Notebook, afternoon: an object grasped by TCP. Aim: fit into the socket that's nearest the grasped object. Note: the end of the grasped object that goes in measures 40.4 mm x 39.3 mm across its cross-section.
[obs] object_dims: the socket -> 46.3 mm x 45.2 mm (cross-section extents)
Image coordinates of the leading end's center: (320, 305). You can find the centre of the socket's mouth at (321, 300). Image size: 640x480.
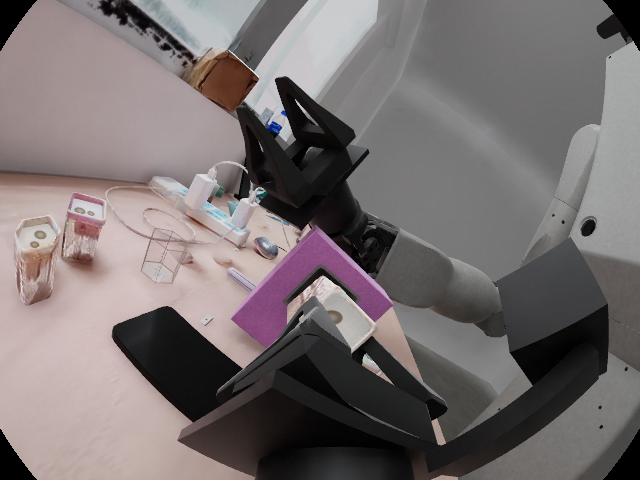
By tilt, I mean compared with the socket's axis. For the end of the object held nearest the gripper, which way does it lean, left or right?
right

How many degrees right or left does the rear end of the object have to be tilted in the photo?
10° left.

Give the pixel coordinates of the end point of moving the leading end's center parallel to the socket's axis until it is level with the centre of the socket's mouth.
(319, 293)

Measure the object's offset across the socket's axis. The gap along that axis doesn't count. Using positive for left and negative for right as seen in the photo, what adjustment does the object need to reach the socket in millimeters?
-1.5 mm

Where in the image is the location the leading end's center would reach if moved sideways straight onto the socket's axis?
(322, 314)

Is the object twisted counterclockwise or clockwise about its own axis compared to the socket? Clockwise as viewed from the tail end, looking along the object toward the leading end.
clockwise

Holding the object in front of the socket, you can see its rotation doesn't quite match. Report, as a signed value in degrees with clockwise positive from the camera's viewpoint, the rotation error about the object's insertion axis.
+6 degrees

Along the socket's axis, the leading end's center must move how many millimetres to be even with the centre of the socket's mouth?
26.3 mm

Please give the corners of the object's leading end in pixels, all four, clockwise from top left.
(286, 305), (323, 272), (352, 305), (317, 336)

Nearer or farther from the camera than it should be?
nearer

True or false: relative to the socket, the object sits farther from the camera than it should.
False

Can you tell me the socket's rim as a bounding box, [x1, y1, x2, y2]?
[285, 265, 358, 331]

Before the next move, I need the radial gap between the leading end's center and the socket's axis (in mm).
7.5 mm
